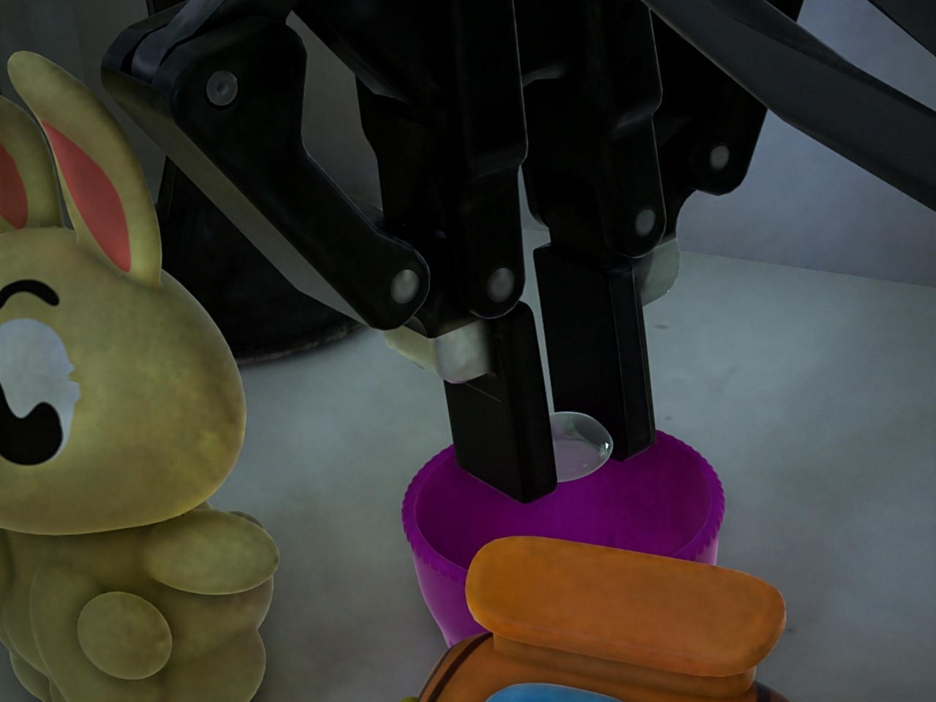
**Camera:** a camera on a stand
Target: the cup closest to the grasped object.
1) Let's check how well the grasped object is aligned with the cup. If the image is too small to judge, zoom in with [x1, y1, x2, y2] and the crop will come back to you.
[390, 202, 890, 702]
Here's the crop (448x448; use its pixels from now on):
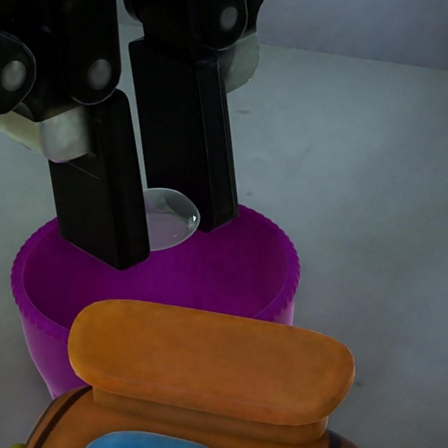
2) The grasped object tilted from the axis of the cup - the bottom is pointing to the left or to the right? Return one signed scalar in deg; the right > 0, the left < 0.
3
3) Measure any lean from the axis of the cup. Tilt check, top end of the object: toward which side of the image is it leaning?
Left
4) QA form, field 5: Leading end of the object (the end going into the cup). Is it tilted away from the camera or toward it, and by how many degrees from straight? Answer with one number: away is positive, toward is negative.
-2°
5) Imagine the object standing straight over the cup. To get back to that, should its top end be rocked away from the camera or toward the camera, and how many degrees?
Toward the camera, 2 degrees.
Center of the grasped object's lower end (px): (153, 231)
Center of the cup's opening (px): (154, 264)
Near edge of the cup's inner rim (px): (158, 343)
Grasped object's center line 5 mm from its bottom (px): (151, 210)
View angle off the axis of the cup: 56 deg
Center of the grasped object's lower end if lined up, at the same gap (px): (152, 230)
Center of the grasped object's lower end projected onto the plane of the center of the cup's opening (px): (155, 265)
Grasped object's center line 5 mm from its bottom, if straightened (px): (152, 210)
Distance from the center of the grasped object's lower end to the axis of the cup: 0 mm
